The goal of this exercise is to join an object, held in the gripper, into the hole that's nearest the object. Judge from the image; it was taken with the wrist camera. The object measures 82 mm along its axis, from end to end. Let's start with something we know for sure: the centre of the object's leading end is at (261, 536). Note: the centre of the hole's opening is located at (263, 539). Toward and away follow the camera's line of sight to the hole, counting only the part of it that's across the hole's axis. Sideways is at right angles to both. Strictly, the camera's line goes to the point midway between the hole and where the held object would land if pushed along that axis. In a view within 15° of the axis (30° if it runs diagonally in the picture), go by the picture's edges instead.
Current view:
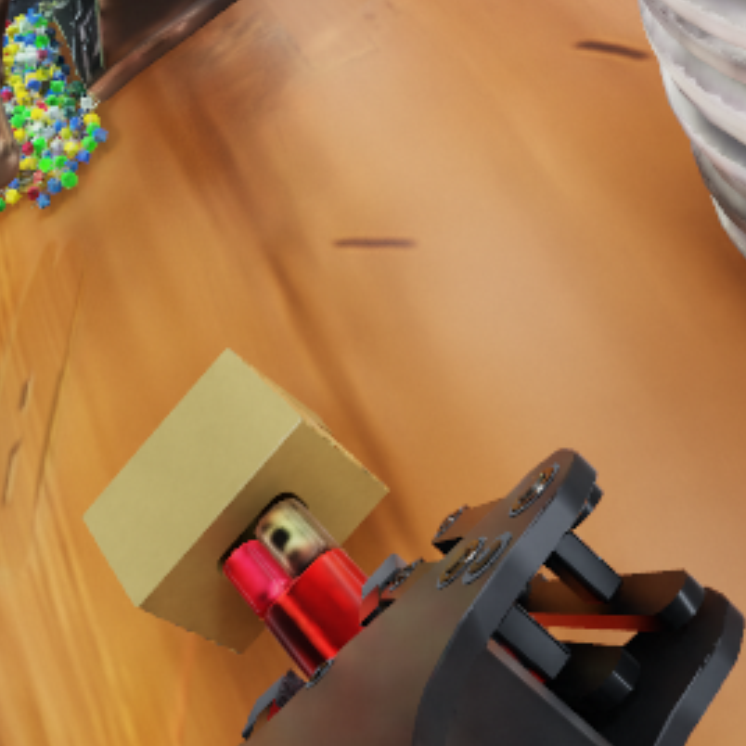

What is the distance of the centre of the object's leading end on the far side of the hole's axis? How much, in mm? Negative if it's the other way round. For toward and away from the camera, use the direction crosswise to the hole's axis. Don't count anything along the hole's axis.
-2
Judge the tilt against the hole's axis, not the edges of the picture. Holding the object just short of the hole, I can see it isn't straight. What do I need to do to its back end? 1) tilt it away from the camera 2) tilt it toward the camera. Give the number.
2
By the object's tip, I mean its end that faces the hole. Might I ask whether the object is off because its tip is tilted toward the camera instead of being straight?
Yes
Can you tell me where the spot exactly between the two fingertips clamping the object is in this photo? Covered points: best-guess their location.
(359, 653)
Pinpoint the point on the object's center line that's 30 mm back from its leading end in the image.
(344, 635)
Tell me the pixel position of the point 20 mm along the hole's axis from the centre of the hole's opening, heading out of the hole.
(314, 598)
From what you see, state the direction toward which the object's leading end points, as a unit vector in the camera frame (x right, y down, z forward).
[-0.56, -0.51, 0.65]
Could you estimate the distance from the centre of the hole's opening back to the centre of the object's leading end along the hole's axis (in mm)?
1 mm
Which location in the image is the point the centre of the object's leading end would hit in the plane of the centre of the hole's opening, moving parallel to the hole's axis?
(259, 534)
